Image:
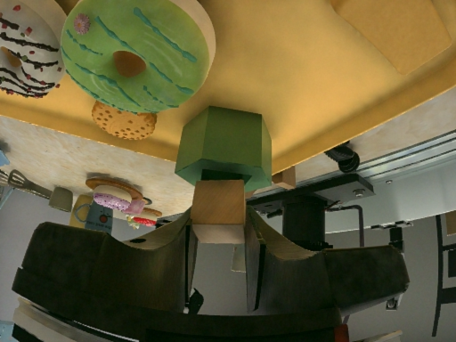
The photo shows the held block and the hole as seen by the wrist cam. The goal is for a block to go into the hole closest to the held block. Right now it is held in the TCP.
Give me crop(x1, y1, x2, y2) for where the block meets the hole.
crop(160, 120, 290, 250)
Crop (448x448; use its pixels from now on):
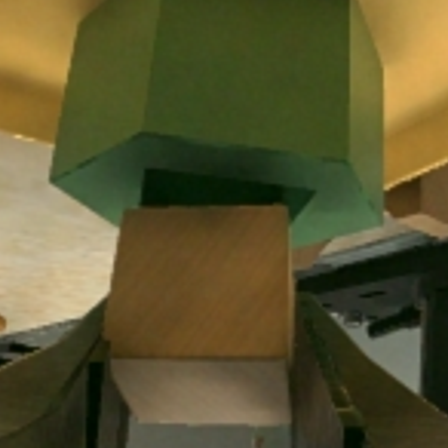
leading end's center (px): x=213, y=251
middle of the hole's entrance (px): x=219, y=206
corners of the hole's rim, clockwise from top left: x=144, y=167, x=318, y=190, x=280, y=237, x=136, y=219
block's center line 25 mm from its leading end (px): x=204, y=371
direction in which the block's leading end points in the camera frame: [0.05, -0.77, 0.64]
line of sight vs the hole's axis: 71.0 degrees
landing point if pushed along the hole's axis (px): x=218, y=198
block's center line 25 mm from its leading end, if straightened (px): x=201, y=382
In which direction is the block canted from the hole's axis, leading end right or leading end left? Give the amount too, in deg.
left, 0.8 degrees
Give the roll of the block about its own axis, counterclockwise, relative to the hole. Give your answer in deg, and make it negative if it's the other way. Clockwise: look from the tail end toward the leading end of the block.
16.1
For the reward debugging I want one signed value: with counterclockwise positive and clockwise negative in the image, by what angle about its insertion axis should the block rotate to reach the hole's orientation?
-16.1°
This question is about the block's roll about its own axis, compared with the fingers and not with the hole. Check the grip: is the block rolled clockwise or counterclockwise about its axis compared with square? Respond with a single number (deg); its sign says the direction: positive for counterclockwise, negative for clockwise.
7.6
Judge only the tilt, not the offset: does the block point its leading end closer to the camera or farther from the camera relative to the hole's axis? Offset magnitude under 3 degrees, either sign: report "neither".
farther
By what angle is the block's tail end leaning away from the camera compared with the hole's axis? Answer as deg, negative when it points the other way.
-18.0
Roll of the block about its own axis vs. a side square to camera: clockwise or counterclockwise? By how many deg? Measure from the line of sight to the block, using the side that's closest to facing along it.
counterclockwise, 9.2 degrees
